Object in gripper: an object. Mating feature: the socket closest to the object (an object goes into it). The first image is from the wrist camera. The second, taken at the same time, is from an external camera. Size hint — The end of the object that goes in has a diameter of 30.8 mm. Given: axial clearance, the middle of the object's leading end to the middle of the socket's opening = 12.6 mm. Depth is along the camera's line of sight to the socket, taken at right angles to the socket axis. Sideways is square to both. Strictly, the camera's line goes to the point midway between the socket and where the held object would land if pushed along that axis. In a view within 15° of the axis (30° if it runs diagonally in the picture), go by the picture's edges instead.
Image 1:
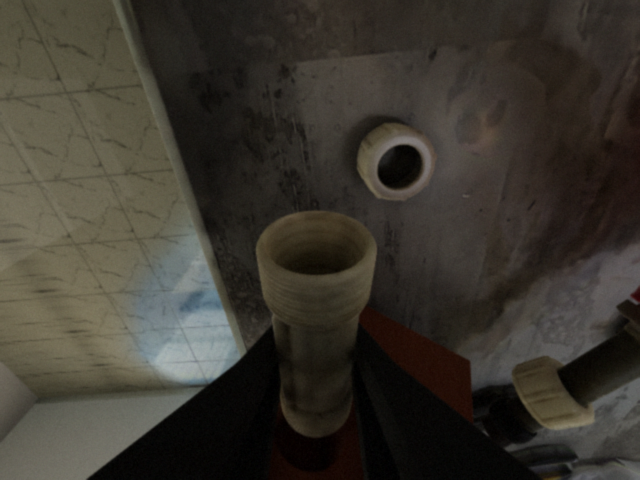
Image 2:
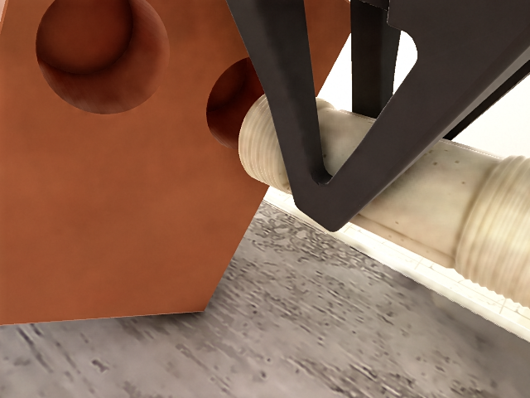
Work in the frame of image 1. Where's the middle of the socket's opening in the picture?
(310, 425)

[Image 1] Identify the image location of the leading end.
(316, 398)

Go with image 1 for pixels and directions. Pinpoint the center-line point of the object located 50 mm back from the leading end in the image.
(316, 328)

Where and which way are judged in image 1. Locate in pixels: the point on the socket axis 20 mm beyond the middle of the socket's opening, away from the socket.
(321, 400)

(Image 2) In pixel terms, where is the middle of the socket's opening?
(251, 105)

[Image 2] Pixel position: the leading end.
(270, 134)

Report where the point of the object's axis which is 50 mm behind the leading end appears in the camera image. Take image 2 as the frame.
(409, 187)

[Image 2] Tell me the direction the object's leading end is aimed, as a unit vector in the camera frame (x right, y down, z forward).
[-0.72, -0.36, 0.60]

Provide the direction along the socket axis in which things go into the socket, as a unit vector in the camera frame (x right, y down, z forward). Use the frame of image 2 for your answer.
[-0.52, -0.54, 0.66]

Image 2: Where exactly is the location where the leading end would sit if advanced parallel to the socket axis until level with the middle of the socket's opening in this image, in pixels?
(251, 118)

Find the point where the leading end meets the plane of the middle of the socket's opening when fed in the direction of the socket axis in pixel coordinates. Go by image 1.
(309, 413)

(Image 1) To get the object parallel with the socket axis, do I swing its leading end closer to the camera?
yes

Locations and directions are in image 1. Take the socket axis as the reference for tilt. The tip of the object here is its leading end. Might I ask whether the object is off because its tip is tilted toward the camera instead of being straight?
No

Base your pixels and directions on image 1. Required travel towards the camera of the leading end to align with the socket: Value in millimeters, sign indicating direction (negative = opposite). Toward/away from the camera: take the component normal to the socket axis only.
4.4

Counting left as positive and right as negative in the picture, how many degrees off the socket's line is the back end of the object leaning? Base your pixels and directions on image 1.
10°

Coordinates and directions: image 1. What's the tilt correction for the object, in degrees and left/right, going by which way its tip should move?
10° left
